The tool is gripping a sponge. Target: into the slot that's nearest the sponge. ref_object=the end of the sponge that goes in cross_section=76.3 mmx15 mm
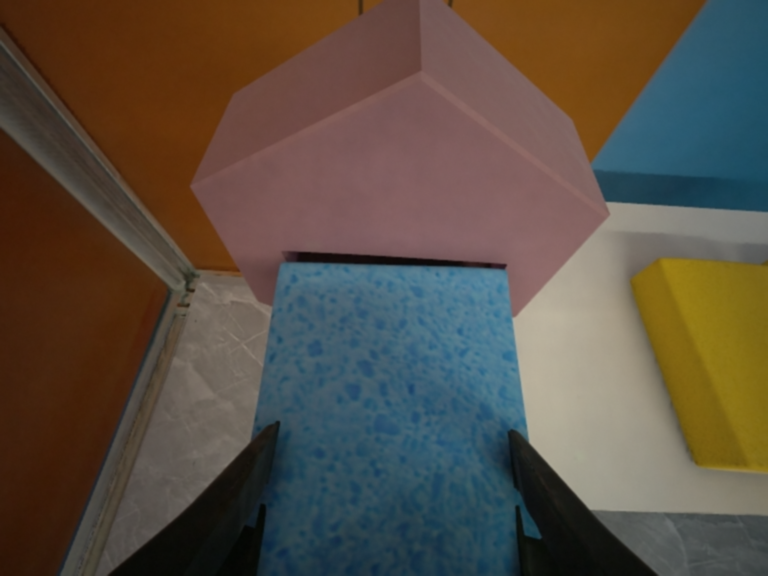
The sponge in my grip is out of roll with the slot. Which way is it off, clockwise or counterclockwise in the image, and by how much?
Counterclockwise, by 4°.
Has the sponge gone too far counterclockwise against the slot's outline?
Yes
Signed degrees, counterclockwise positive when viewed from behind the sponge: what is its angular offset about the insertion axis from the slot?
+4
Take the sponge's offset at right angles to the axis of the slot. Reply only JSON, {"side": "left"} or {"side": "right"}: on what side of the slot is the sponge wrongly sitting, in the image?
{"side": "left"}
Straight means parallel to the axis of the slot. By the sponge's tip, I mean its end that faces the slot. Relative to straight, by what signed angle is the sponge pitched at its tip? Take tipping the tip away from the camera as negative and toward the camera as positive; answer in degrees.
+6°
